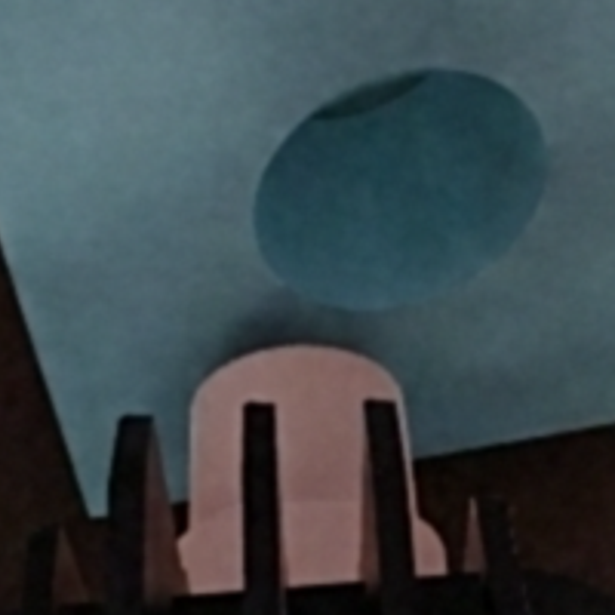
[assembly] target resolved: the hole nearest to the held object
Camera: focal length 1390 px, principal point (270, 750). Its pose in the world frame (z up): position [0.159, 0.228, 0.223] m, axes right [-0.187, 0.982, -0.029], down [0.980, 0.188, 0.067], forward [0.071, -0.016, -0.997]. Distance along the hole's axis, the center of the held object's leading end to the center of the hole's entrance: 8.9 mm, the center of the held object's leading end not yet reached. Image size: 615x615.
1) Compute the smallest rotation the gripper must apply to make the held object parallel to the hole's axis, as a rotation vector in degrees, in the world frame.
[-1, -8, 7]
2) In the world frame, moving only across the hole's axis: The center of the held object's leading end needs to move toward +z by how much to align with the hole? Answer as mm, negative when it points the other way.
+15.8
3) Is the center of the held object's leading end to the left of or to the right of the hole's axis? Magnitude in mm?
Left, 16.6 mm
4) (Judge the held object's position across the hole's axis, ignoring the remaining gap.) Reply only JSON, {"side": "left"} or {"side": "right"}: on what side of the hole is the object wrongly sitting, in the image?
{"side": "left"}
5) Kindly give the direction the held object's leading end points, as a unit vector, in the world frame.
[-0.90, -0.22, -0.37]
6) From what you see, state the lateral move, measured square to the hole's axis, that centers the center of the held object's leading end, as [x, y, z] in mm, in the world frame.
[-13.8, 10.4, 15.8]
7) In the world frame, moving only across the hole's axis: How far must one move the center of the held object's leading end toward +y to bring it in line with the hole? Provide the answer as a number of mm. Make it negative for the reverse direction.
+10.4
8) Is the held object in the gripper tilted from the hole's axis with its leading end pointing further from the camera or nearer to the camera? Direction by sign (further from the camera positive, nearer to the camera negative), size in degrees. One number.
-6
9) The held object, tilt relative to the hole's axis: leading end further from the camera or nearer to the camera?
Nearer
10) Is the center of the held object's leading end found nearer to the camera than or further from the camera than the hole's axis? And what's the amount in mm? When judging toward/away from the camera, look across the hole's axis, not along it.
Further, 16.5 mm
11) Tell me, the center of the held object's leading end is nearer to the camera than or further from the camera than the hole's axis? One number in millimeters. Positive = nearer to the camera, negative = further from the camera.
-16.5
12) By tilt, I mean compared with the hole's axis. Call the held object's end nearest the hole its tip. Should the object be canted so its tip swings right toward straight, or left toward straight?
Left
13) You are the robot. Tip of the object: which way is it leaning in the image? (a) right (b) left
a
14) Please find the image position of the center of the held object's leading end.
(296, 402)
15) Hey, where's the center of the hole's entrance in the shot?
(400, 200)
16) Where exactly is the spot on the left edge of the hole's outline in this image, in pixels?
(256, 244)
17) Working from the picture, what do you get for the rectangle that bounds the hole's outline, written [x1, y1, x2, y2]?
[253, 69, 547, 310]
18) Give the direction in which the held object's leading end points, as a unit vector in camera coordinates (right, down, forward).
[-0.04, -0.95, 0.31]
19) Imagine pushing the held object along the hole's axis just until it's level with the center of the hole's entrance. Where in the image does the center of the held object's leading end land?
(283, 344)
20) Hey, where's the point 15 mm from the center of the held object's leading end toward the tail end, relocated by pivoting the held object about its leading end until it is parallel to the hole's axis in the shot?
(319, 507)
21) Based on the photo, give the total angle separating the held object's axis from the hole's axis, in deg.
10 degrees
